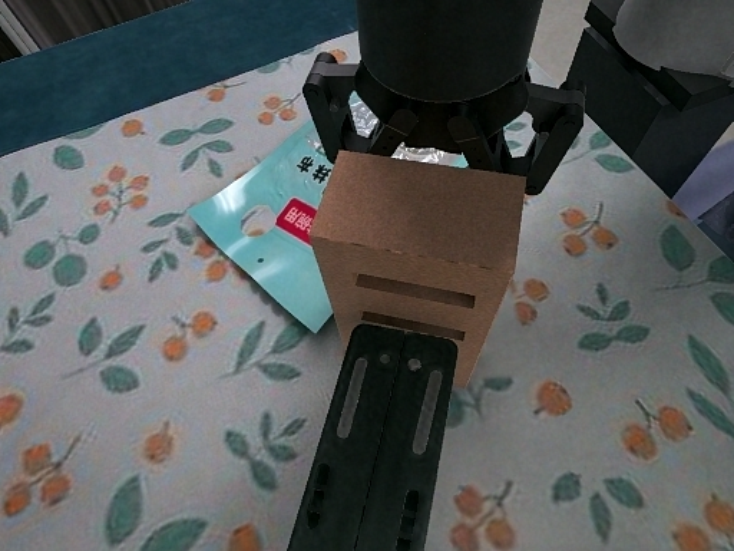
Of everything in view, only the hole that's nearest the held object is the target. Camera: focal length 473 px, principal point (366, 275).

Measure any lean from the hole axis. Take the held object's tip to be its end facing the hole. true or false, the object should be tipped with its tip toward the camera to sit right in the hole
true
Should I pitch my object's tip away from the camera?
No.
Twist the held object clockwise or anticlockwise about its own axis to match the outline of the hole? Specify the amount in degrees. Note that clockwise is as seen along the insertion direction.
4 degrees clockwise
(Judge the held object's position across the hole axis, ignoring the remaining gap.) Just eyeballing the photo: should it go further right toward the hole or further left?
It should go further right.
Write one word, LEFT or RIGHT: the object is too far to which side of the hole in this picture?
LEFT
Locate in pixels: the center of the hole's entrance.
(411, 325)
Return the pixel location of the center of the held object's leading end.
(406, 335)
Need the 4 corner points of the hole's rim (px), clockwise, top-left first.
(359, 309), (466, 331), (463, 341), (361, 319)
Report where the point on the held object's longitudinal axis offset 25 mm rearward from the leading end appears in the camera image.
(397, 376)
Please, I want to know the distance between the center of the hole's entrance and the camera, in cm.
27.7 cm
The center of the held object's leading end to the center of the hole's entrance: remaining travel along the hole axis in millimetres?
6.0 mm
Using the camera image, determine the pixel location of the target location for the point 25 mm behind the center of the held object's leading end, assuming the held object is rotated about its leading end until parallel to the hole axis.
(397, 377)
